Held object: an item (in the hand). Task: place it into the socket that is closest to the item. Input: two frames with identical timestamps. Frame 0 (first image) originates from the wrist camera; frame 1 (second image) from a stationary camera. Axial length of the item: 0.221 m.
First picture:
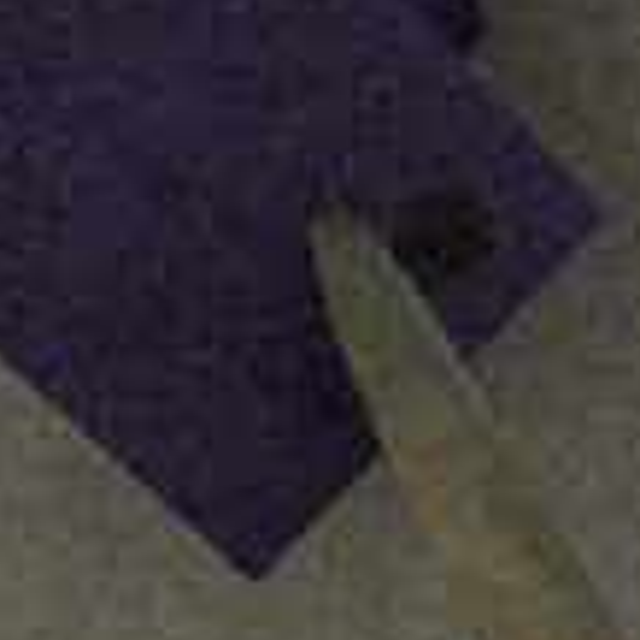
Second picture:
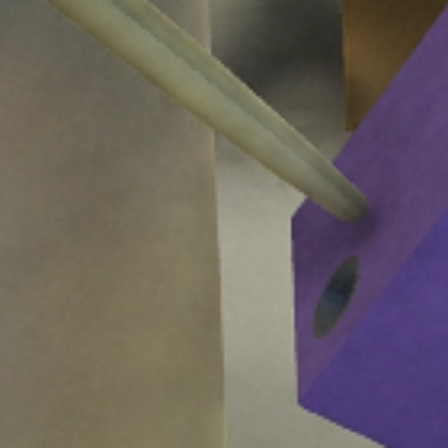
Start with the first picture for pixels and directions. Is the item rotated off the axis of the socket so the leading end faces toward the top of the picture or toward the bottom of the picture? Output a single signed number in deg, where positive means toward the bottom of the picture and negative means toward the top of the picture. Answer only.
5

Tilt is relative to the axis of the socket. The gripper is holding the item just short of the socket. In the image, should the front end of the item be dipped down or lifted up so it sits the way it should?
up

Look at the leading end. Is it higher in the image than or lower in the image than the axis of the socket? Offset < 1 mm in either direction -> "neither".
Higher

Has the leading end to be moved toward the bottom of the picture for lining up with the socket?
Yes

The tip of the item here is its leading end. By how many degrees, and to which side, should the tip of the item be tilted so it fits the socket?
10° to the left
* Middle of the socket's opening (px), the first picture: [444, 241]
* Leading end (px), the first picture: [333, 227]
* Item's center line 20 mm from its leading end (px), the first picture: [400, 357]
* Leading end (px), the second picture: [360, 213]
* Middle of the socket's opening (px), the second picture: [335, 297]
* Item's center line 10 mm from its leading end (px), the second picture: [257, 130]
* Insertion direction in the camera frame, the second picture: [0.80, 0.44, 0.40]
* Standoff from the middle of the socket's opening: 1.2 mm
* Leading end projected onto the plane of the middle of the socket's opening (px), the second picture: [373, 220]
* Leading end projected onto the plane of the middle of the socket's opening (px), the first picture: [325, 218]

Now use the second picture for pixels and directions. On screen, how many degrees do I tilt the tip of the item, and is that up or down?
11°, up
